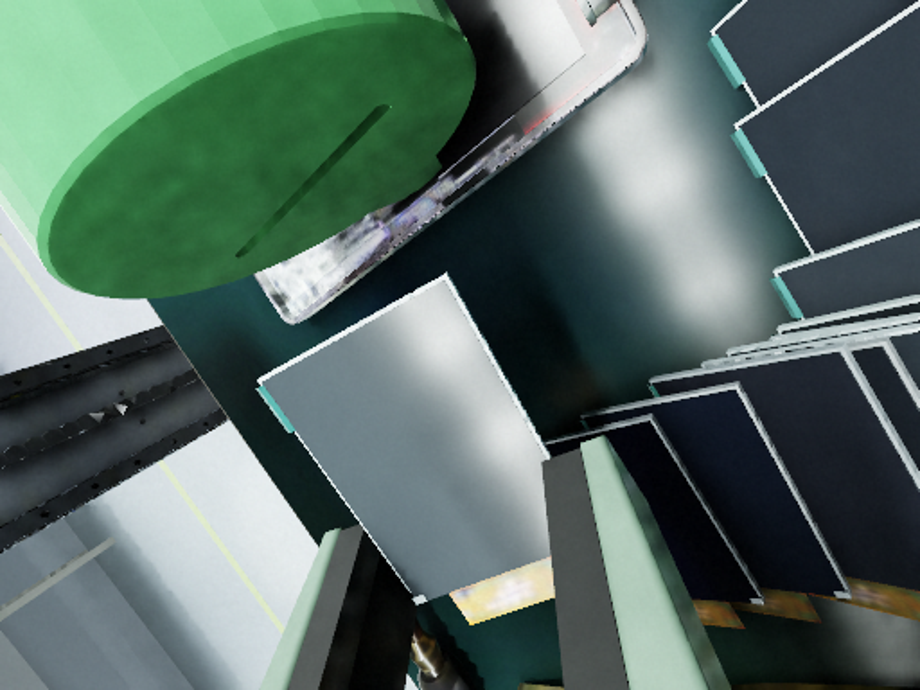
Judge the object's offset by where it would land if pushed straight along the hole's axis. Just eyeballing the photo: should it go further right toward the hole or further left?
It should go further right.
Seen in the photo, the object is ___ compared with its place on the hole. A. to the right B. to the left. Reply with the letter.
B
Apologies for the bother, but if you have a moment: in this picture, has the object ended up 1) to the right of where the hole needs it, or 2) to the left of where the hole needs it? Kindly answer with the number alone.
2
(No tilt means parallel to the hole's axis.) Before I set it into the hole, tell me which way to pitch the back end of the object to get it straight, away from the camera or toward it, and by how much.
Toward the camera by 6°
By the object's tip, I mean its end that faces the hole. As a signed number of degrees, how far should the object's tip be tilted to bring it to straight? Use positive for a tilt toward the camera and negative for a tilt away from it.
-6°
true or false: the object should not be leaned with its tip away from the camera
false
